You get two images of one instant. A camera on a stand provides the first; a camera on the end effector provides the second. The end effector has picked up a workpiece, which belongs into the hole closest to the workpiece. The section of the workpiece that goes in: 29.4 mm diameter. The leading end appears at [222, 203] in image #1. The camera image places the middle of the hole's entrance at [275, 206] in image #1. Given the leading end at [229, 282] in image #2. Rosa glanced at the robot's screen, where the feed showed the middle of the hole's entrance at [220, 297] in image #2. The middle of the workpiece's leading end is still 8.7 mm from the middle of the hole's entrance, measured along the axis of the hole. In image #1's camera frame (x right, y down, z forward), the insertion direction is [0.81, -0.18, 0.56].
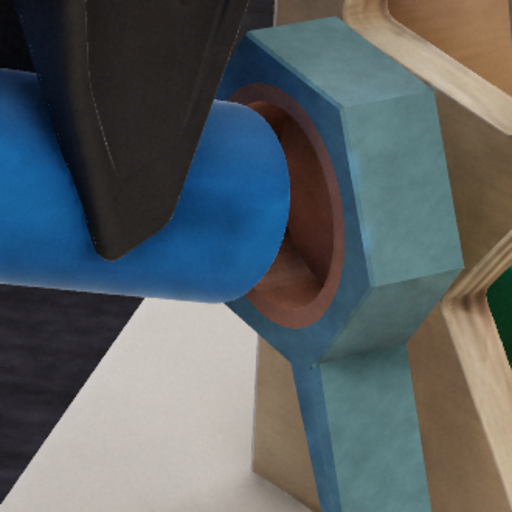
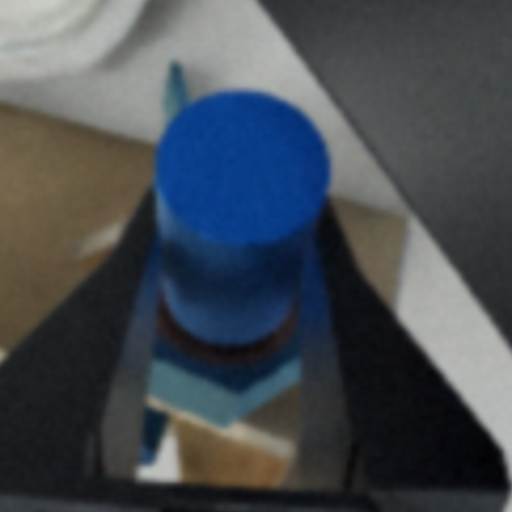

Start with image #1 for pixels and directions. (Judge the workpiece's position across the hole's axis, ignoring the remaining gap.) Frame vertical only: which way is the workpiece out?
Toward the top
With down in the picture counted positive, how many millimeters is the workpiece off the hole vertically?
-1.9 mm
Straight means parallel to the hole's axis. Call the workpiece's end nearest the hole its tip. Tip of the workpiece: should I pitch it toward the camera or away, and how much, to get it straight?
Toward, 13.0°
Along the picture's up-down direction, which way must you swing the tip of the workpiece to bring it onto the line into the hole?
Upward
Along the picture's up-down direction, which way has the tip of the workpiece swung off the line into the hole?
Downward
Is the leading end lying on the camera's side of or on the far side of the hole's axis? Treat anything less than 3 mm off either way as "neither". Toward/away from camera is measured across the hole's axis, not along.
neither
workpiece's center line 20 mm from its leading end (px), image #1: [117, 190]
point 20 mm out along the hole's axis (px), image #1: [158, 229]
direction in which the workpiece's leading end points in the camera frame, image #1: [0.69, 0.08, 0.72]
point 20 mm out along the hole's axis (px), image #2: [239, 245]
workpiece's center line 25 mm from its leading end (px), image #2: [234, 241]
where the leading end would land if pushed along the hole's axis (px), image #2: [221, 304]
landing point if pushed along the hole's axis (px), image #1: [273, 193]
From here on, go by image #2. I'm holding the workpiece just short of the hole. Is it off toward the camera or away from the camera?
It's off toward the camera.
